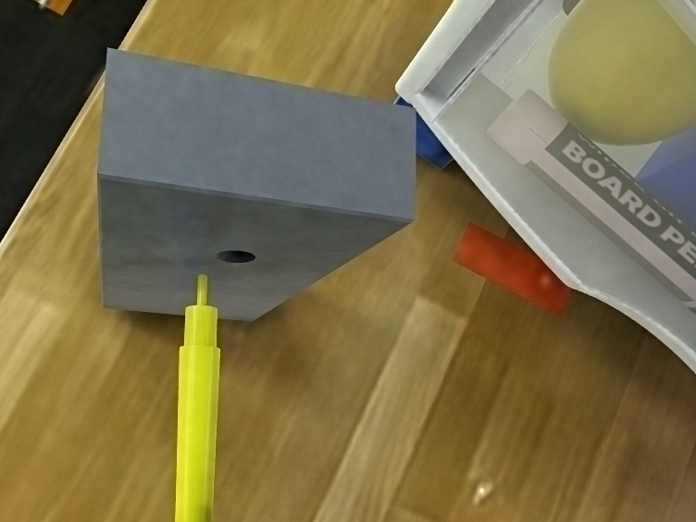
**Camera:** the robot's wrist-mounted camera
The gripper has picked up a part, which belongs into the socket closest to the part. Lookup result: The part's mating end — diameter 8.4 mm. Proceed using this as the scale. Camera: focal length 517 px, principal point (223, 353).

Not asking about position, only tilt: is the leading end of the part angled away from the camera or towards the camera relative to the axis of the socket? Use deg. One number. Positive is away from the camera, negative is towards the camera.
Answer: 2

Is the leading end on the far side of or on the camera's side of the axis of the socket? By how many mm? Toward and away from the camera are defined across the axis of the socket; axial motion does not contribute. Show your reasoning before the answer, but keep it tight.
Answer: Leading end at (202, 274), socket at (235, 256)
Gap along the axis ≈ 4.7 mm
Pushed straight in, it lands at (203, 257)
Its miss has a component of 2.2 px away from the camera
Scale that way ≈ 1.14 px/mm
Offset = 2.2 / 1.14 = 1.9 mm
=> Far side, 1.9 mm

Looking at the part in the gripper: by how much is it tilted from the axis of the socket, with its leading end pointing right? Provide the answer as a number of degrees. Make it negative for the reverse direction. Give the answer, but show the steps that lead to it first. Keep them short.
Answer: Leading end at (202, 274)
50 mm back along its center line: (196, 463)
If it were straight, that would be at (192, 462)
The difference has a component of 3.7 px right
At about 3.9 px/mm, that's 3.7 / 3.9 = 0.9 mm
Its back end leans asin(0.9 / 50) = 1° that way, so its leading end points left
=> -1
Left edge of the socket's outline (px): (215, 255)
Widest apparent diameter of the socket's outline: 40 px
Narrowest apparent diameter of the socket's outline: 12 px
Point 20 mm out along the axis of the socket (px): (232, 330)
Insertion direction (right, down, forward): [0.05, -0.99, 0.12]
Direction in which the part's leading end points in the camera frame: [0.03, -0.99, 0.15]
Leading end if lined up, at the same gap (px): (234, 273)
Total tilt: 2 deg
